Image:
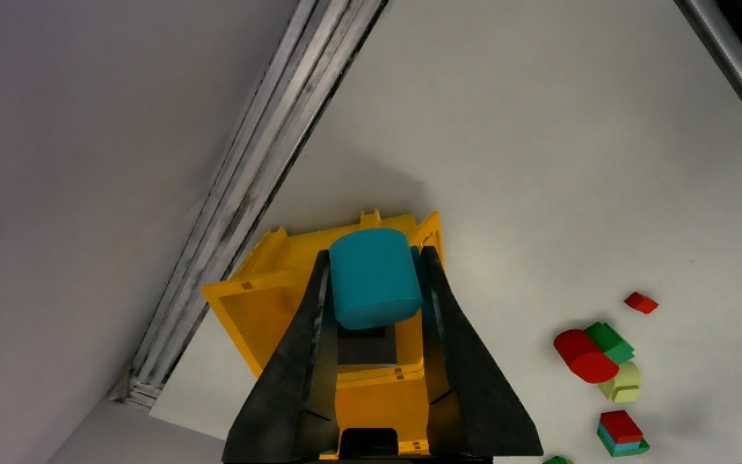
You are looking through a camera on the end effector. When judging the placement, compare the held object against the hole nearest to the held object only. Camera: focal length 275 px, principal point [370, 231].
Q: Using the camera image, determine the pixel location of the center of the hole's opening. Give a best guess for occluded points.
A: [359, 313]
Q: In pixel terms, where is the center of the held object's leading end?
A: [375, 299]
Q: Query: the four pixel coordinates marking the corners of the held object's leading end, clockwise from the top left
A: [359, 276], [382, 272], [392, 324], [367, 328]
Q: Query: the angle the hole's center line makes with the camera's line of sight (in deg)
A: 16
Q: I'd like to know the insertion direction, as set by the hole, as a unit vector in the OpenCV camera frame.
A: [0.04, 0.52, 0.85]
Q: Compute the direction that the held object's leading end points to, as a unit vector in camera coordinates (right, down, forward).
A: [0.03, 0.45, 0.89]
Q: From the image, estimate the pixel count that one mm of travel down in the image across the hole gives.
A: 1.2
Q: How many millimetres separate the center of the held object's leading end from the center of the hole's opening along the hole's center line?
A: Hard to tell at this size: roughly 56 to 81 mm. A closer look would help.
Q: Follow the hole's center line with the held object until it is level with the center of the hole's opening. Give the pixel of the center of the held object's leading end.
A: [377, 324]
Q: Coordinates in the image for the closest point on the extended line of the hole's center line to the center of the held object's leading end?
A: [350, 285]
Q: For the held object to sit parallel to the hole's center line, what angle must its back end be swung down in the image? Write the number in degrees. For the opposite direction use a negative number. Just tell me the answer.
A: -5
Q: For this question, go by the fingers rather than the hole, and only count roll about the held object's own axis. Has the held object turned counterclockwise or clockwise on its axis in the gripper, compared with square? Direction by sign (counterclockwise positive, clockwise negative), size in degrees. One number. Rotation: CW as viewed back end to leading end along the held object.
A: 9
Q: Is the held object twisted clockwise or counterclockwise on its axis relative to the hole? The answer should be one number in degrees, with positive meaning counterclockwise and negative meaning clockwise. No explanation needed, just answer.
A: 9
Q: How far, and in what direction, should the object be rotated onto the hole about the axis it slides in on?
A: 9 degrees clockwise
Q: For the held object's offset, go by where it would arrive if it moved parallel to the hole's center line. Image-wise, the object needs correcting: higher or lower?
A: Higher
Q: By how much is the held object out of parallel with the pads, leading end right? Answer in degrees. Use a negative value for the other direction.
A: -1
